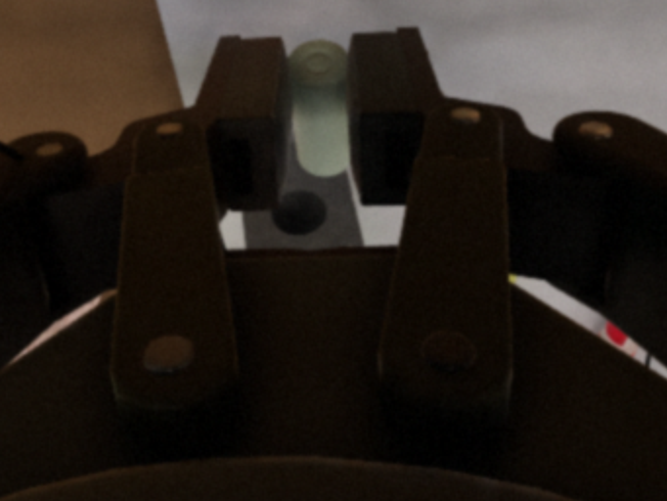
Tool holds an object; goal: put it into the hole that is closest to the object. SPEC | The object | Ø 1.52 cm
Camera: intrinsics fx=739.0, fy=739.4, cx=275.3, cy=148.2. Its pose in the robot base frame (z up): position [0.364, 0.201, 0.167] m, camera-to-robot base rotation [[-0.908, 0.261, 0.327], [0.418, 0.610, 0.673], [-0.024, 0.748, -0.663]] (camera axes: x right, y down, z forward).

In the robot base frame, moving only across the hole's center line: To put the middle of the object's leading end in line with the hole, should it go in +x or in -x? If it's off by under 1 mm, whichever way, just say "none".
+x
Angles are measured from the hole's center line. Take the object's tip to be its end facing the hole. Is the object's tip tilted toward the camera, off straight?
No.
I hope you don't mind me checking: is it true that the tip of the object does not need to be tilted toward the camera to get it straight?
No
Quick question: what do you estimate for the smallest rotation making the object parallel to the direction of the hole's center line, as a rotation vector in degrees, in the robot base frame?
[7, -3, 0]
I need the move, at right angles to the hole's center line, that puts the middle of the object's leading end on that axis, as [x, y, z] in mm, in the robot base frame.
[8.5, -3.0, -0.1]
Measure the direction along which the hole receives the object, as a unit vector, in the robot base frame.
[0.33, 0.94, 0.00]
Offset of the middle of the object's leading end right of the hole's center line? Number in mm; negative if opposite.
+9.0
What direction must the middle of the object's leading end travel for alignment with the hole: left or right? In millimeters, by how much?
9.0 mm left
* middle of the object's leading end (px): [325, 153]
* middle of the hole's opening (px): [299, 212]
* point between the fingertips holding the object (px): [318, 73]
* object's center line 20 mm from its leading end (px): [322, 110]
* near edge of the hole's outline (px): [300, 235]
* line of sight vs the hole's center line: 37 degrees
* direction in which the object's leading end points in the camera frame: [0.10, 0.55, 0.83]
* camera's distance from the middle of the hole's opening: 22.3 cm
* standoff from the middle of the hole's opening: 26.3 mm
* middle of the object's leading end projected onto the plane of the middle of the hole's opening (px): [329, 211]
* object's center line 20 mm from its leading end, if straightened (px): [322, 101]
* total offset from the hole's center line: 9.0 mm
